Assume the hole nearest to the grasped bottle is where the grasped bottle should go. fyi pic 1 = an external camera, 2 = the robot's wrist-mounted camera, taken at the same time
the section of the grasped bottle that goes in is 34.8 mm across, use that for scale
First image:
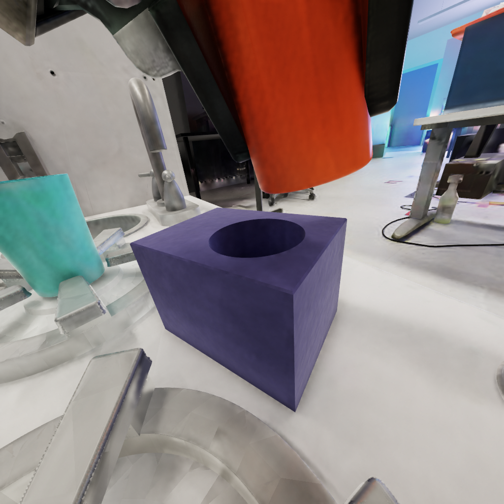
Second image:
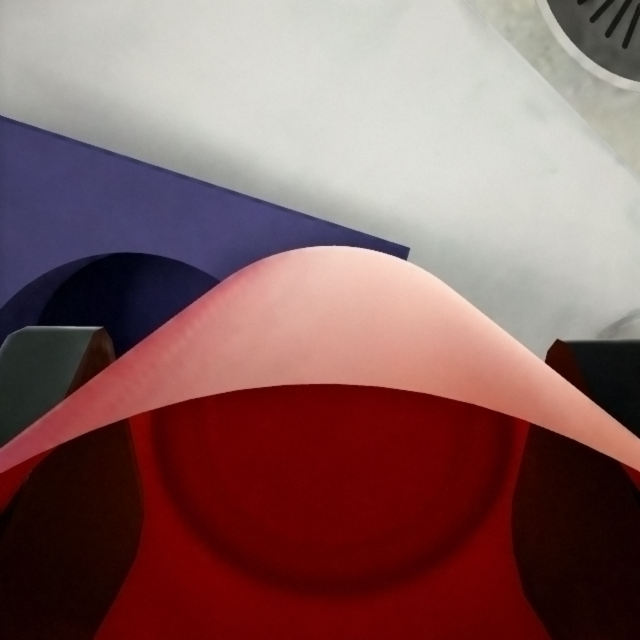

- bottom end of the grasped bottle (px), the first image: x=311, y=175
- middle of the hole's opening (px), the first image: x=256, y=234
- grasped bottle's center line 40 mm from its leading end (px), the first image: x=280, y=8
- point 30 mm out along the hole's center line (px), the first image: x=247, y=149
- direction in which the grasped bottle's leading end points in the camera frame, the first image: [0.31, 0.84, 0.44]
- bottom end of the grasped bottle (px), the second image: x=331, y=424
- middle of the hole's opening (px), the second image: x=130, y=410
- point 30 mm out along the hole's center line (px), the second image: x=104, y=493
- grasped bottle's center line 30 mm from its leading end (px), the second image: x=329, y=584
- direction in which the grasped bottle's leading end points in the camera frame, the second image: [0.02, -0.17, 0.99]
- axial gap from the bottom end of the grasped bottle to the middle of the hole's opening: 20.3 mm
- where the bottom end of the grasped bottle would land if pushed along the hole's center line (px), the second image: x=299, y=385
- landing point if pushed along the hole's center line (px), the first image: x=310, y=232
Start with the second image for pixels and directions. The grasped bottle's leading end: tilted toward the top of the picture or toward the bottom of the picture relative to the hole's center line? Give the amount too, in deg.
up, 3.8 degrees
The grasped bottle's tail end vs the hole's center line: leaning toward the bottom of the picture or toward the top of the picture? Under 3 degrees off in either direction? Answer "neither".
down
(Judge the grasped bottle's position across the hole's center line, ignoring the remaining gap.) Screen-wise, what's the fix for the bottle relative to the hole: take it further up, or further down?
Take it further down on the screen.
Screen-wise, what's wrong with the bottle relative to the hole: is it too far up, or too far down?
It's too far up on the screen.
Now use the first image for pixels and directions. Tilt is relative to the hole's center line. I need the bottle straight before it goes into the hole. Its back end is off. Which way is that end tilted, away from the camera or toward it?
Toward the camera.
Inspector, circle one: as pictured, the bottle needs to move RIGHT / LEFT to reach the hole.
Left
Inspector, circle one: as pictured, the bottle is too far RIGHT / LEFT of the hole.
Right
